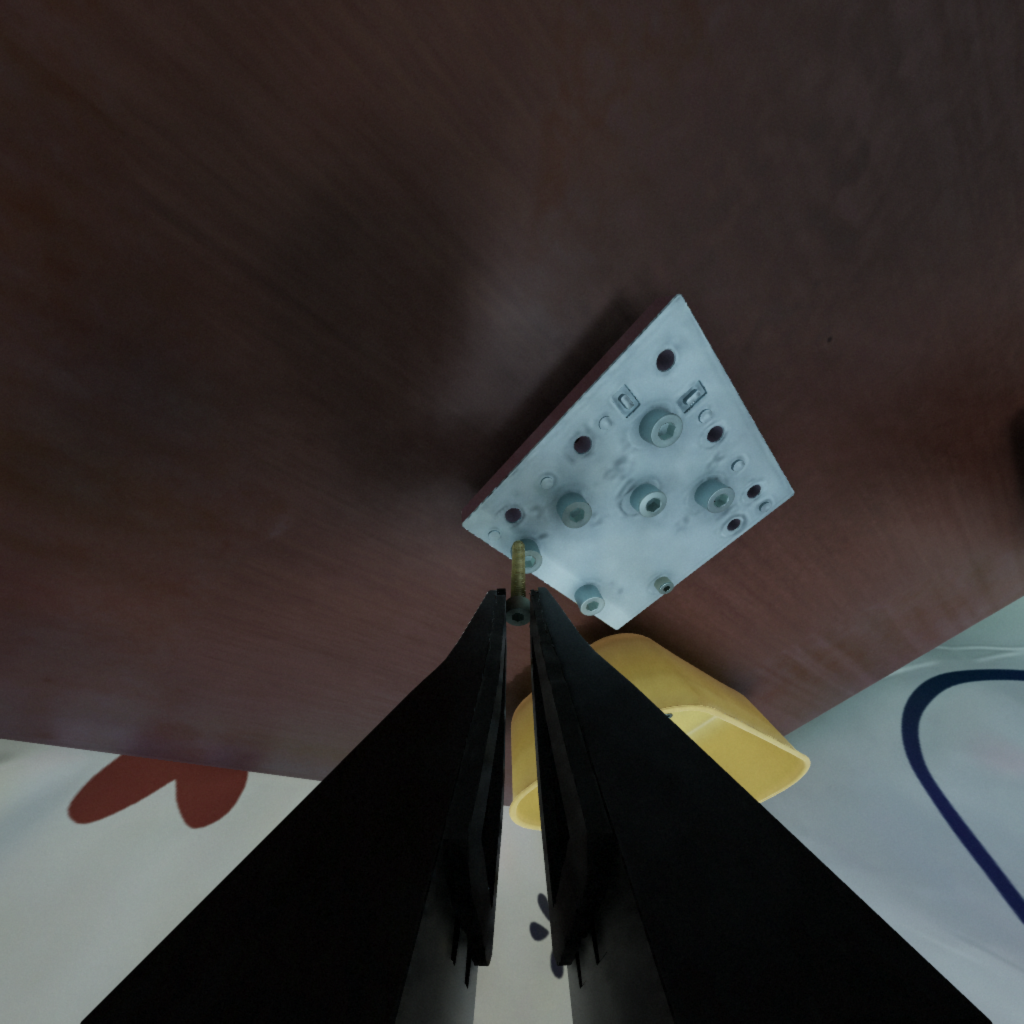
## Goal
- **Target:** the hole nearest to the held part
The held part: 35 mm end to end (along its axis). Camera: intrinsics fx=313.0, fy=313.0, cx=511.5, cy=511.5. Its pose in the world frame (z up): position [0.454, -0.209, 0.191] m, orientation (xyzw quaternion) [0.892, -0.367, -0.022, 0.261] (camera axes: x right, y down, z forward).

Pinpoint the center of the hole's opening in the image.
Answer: [513, 515]

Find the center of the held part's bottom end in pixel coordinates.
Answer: [518, 543]

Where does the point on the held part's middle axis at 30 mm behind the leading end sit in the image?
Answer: [518, 604]

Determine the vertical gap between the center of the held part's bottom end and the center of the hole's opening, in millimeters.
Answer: 10.4 mm

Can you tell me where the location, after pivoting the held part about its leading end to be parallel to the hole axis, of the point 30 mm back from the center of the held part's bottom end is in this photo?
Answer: [535, 598]

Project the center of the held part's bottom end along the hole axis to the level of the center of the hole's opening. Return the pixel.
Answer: [514, 529]

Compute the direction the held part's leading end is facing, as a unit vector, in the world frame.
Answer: [0.18, -0.07, -0.98]

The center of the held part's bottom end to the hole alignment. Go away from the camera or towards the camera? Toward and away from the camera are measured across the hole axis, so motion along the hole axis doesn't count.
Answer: Towards

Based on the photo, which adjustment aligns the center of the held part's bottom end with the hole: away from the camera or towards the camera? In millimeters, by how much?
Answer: Towards, 6.9 mm

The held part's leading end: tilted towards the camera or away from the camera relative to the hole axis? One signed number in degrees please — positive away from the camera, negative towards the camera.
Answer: -1

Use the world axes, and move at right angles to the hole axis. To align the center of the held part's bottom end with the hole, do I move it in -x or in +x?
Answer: +x

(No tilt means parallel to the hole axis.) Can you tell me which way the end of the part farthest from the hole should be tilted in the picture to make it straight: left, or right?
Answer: Right

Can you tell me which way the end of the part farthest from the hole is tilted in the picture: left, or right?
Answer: Left

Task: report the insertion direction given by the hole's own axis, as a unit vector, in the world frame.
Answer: [0.00, 0.00, -1.00]

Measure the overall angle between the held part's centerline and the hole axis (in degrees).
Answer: 11°
